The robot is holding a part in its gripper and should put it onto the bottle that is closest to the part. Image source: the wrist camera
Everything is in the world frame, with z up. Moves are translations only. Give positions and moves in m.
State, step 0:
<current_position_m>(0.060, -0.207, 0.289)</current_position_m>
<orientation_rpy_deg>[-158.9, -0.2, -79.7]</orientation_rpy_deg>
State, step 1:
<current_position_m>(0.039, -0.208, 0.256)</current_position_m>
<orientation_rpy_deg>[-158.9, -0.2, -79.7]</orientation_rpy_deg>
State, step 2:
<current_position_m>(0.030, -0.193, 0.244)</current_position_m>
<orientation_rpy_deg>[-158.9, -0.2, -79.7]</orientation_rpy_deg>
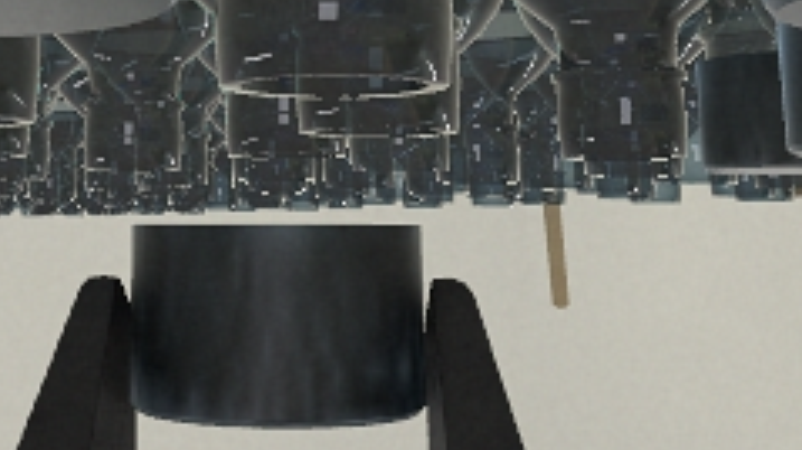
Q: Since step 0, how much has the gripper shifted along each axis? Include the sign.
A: (-0.030, 0.014, -0.045)
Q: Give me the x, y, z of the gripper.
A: (0.030, -0.193, 0.244)
